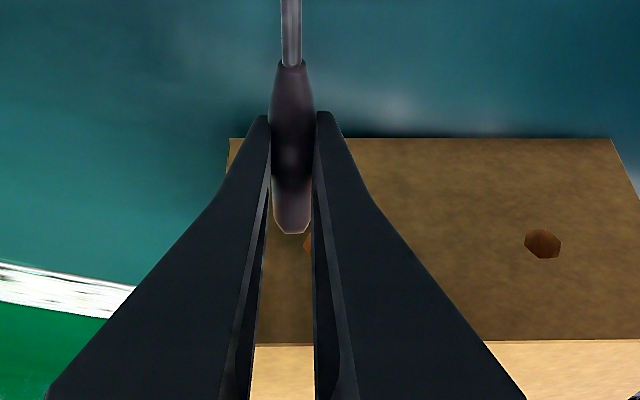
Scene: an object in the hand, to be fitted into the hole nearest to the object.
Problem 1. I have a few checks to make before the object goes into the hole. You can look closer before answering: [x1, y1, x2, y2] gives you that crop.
[210, 120, 370, 280]
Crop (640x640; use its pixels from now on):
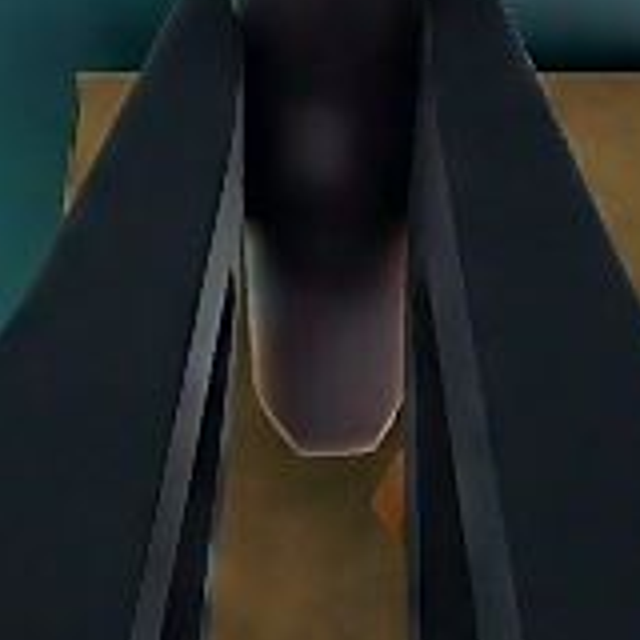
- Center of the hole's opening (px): (448, 498)
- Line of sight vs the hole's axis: 33 deg

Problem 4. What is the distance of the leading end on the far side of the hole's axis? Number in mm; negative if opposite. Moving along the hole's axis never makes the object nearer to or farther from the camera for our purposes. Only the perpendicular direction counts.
0
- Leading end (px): (332, 412)
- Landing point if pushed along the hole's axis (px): (334, 502)

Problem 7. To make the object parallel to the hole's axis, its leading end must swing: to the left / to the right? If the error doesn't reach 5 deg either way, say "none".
none

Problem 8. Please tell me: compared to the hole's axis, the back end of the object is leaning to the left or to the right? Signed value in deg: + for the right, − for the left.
0
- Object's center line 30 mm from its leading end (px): (330, 101)
